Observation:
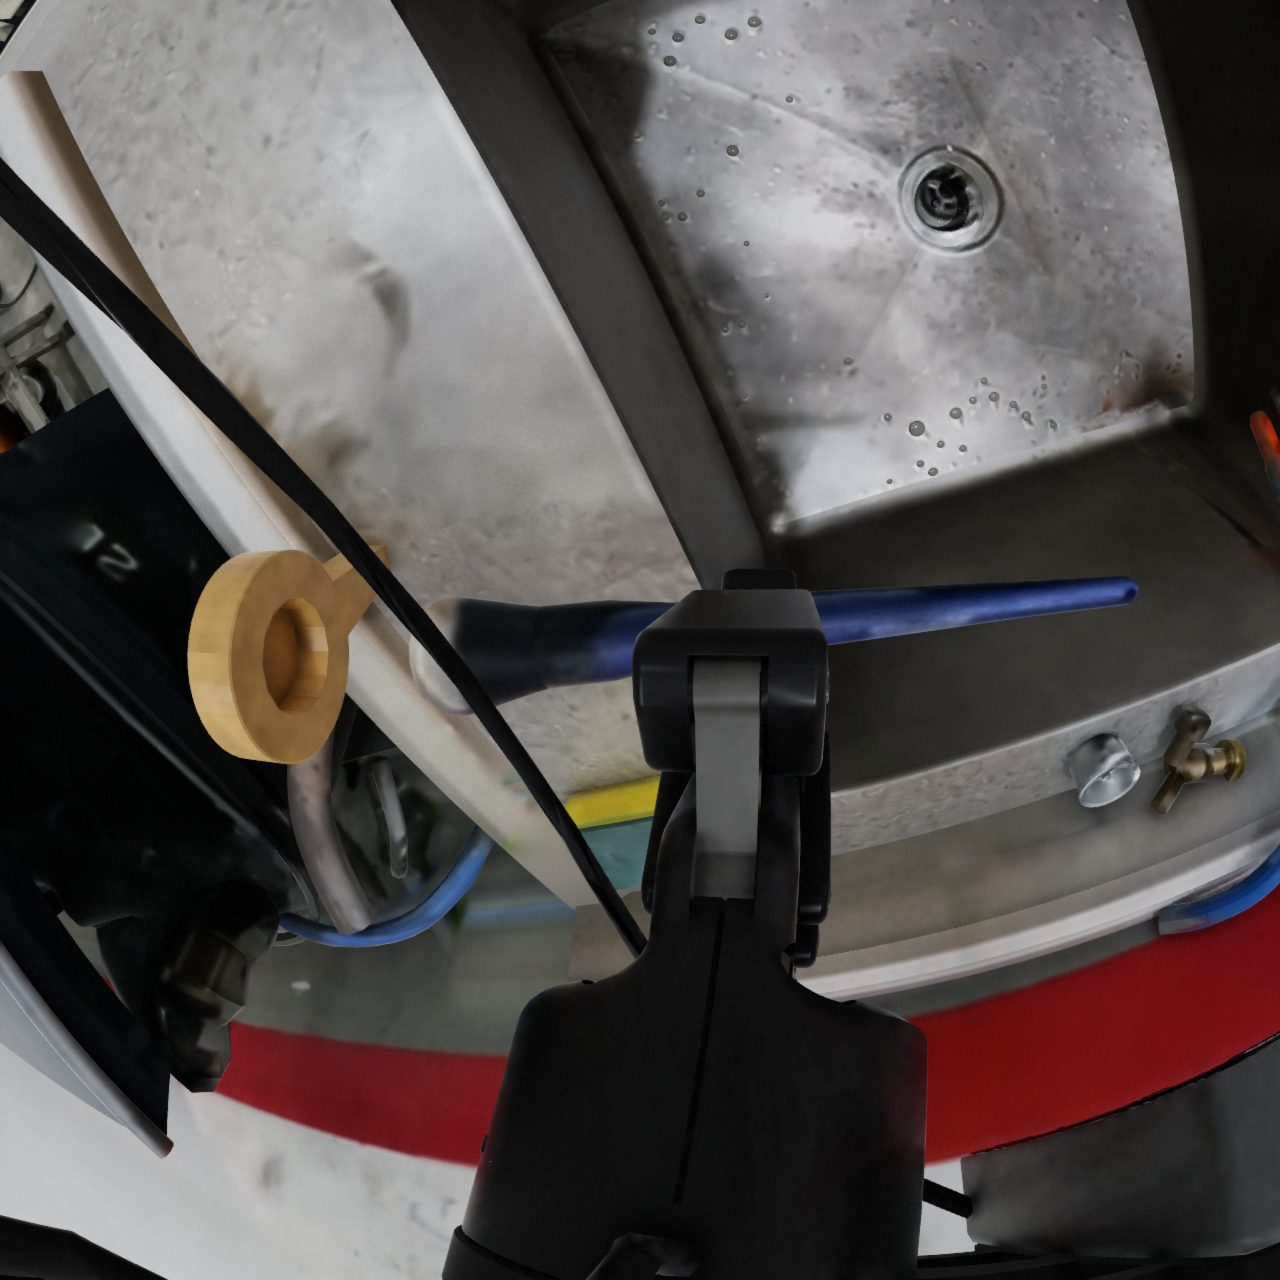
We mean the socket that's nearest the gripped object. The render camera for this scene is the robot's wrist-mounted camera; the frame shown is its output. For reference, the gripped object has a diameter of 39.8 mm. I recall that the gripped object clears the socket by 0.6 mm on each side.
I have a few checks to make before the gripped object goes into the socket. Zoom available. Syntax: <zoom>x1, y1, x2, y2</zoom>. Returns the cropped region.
<zoom>210, 350, 760, 900</zoom>
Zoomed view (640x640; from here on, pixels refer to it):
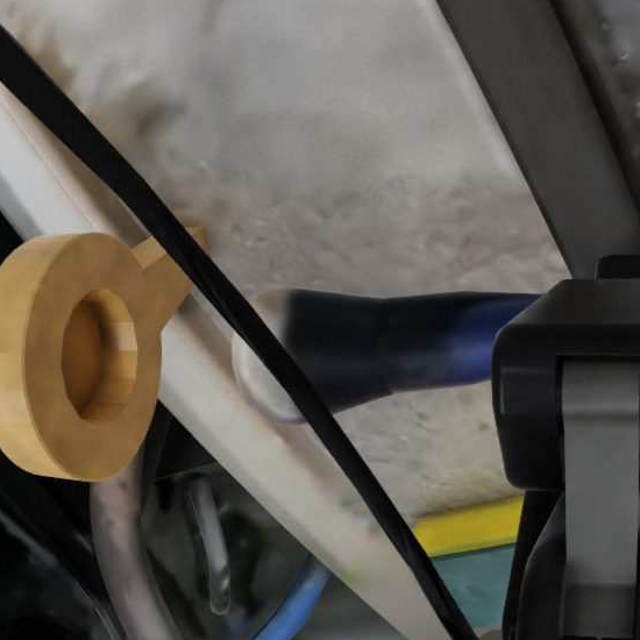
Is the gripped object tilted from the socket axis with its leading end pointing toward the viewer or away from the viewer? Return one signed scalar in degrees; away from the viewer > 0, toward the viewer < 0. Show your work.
If it were straight, the gripped object would be seen about 67° from end-on
It's seen about 63° from end-on
Its rear end leans 67 - 63 = 4° toward the viewer, so its leading end points away from the viewer
So: 4
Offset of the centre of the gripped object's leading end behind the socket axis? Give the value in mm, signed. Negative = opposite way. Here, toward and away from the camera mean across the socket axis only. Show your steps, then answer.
Leading end at (256, 359), socket at (101, 357)
Gap along the axis ≈ 46.5 mm
Pushed straight in, it lands at (123, 355)
Its miss has a component of 21.3 px away from the viewer
Scale that way ≈ 1.8 px/mm
Offset = 21.3 / 1.8 = 11.8 mm
So: 11.8
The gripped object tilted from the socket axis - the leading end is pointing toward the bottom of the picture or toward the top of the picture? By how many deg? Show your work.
Leading end at (256, 359)
50 mm back along its center line: (422, 342)
If it were straight, that would be at (425, 363)
The difference has a component of 20.1 px toward the top of the picture
At about 3.7 px/mm, that's 20.1 / 3.7 = 5.4 mm
Its rear end leans asin(5.4 / 50) = 6° that way, so its leading end points toward the bottom of the picture
So: 6° down
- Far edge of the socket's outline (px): (137, 358)
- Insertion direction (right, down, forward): [-1.00, -0.01, 0.08]
